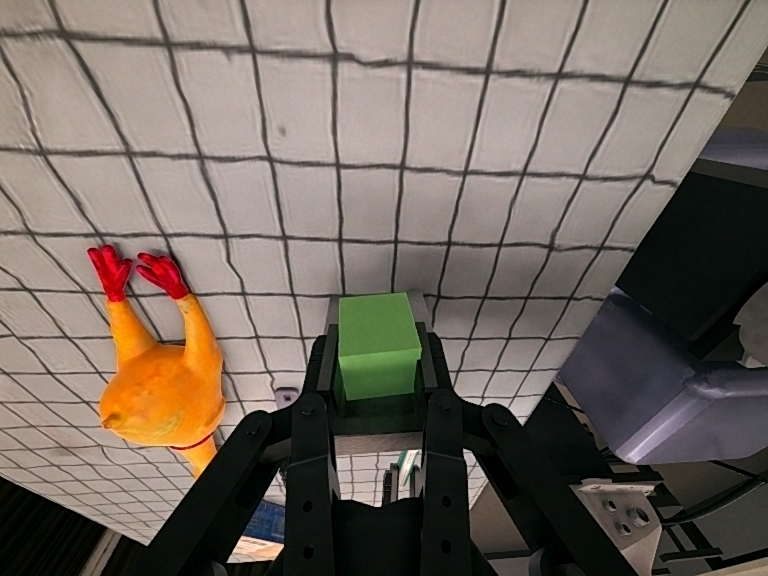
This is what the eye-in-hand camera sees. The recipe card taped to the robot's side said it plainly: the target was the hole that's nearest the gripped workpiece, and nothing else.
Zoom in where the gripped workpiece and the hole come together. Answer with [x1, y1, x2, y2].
[290, 280, 480, 470]
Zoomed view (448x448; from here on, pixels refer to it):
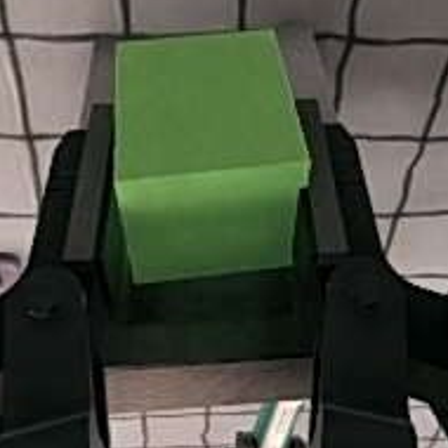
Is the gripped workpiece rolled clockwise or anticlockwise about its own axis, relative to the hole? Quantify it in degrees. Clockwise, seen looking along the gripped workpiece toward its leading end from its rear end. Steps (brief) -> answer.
Across its leading end, its midline runs from (133, 208) to (280, 192)
Matched to the hole, that would run from (133, 204) to (281, 196)
So it's rolled about 3° anticlockwise
So: anticlockwise, 3°
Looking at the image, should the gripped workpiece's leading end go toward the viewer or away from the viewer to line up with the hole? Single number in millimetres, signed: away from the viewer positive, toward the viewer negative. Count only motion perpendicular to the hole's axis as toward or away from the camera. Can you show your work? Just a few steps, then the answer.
Leading end at (207, 200), hole at (206, 234)
Gap along the axis ≈ 6.6 mm
Pushed straight in, it lands at (208, 218)
Its miss has a component of 16.1 px away from the viewer
Scale that way ≈ 3.61 px/mm
Offset = 16.1 / 3.61 = 4.5 mm
So: -4.5
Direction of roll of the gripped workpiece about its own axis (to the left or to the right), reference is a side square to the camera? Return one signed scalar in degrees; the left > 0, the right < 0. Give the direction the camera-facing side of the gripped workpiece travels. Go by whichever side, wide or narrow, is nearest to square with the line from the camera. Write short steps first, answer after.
Across its leading end, its midline runs from (133, 208) to (280, 192)
Square to the camera, that would run from (133, 204) to (281, 196)
So it's rolled about 4° to the right
So: -4
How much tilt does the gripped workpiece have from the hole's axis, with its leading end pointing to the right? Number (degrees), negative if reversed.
-1
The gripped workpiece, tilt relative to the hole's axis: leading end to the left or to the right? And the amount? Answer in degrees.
left, 1°
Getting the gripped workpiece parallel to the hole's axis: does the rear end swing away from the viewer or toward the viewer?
away
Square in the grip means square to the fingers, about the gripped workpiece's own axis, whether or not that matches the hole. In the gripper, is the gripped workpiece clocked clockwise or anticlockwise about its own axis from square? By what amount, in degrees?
anticlockwise, 6°
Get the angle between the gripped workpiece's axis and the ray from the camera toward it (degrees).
34°
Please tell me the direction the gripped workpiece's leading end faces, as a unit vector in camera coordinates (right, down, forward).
[0.01, 0.77, 0.64]
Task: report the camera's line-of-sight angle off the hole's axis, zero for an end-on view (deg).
35°
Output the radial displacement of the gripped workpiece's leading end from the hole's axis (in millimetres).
4.5 mm
